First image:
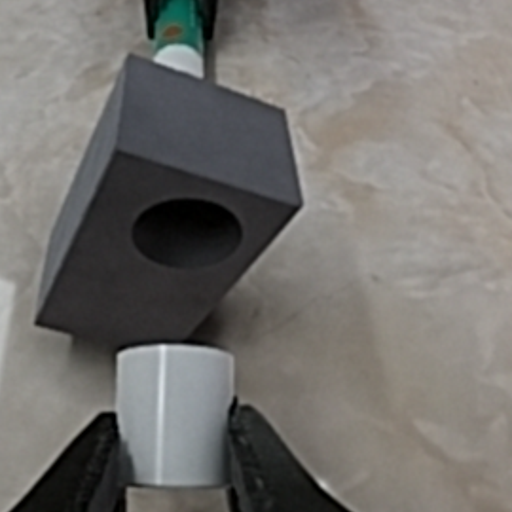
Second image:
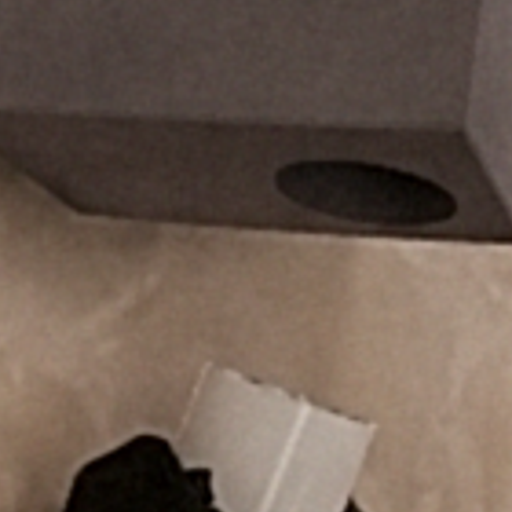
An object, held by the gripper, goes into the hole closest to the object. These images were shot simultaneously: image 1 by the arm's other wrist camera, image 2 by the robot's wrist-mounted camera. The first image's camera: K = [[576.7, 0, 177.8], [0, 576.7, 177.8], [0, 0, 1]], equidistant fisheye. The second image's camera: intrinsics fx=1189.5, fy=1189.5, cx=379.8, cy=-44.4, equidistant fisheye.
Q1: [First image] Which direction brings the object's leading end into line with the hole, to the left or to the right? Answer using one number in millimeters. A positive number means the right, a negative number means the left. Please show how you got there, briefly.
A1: Leading end at x=175, y=358, hole at x=186, y=236
Gap along the axis ≈ 23.5 mm
Pushed straight in, it lands at x=177, y=249
Its miss has a component of 9.8 px to the left
Scale that way ≈ 5.26 px/mm
Offset = 9.8 / 5.26 = 1.9 mm
Answer: 1.9

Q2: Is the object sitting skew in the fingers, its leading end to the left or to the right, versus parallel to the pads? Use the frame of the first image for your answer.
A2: right

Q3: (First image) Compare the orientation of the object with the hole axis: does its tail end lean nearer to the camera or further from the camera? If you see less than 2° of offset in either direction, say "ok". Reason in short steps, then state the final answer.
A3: If it were straight, the object would be seen about 63° from end-on
It's seen about 78° from end-on
Its tail end leans 78 - 63 = 15° further from the camera, so its leading end points nearer to the camera
Answer: further

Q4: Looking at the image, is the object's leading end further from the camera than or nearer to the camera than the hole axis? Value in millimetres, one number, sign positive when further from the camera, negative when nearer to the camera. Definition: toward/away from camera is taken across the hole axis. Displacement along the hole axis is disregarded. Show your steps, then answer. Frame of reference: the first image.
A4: The first image: leading end at x=175, y=358, hole at x=186, y=236
The second image: leading end at x=290, y=395, hole at x=365, y=195
Let g be the gap along the axis, d the offset away from the first image's camera, and s the offset to the right in the first image
s ≈ -1.9 mm
In the first image it looks 20.9 mm out along the axis: 0.78 g + 0.63 d + 0.01 s = 20.9
In the second image it looks -4.3 mm across the axis (right is positive): -0.73 d + 0.69 s = -4.3
Solving: g = 23.5 mm, d = 4.1 mm
Answer: 4.1
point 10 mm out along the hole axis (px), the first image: x=186, y=280
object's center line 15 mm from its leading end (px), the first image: x=173, y=446
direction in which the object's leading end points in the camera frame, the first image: [0.02, -0.86, 0.50]
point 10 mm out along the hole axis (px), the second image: x=351, y=280
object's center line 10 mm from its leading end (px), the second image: x=257, y=480
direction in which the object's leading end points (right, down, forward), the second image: [0.34, -0.88, 0.34]
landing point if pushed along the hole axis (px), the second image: x=327, y=193
